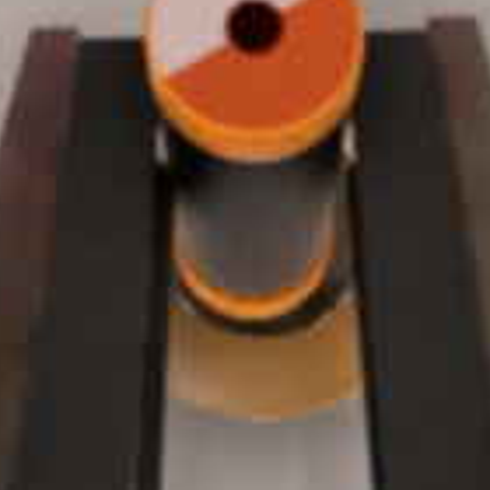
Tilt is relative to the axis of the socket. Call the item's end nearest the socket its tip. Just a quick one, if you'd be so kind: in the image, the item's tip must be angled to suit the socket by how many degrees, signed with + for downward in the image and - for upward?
-12.4°

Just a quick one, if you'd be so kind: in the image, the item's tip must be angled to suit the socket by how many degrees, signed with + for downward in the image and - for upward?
-12.4°

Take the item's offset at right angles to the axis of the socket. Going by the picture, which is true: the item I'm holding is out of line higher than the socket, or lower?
lower

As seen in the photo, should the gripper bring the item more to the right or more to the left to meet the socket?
It should bring it more to the right.

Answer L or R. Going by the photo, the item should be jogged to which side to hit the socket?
R
